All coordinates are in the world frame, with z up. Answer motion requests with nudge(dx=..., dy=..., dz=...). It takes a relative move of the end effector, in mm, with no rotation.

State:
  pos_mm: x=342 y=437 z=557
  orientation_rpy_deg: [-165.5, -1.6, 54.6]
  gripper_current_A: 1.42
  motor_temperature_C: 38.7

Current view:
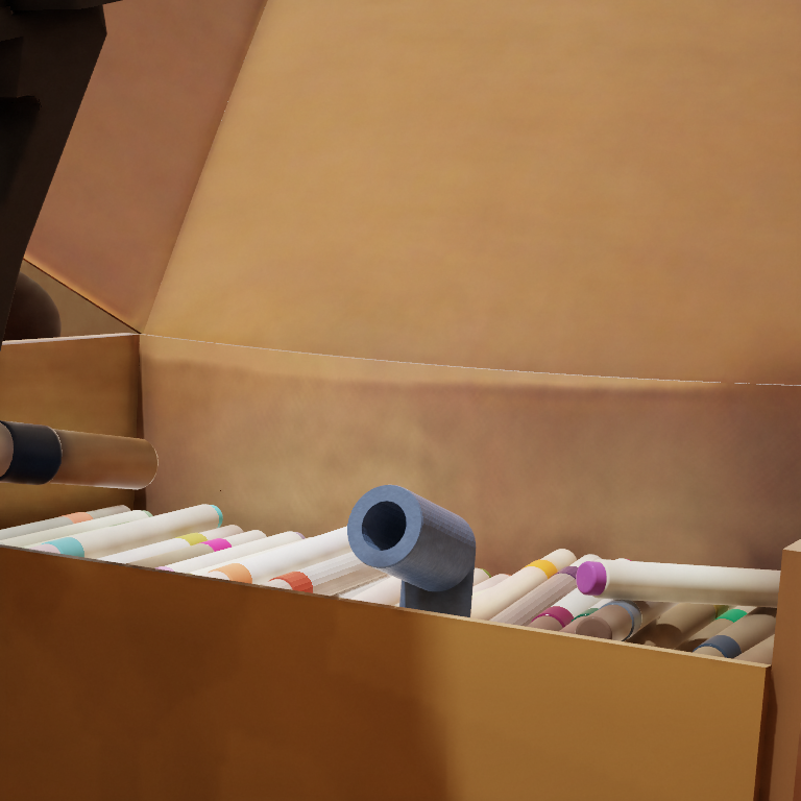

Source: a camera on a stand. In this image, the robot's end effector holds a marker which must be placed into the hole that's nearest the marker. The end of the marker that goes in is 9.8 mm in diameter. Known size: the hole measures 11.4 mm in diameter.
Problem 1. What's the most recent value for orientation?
[-165.5, -1.6, 54.6]
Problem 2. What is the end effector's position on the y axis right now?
437 mm
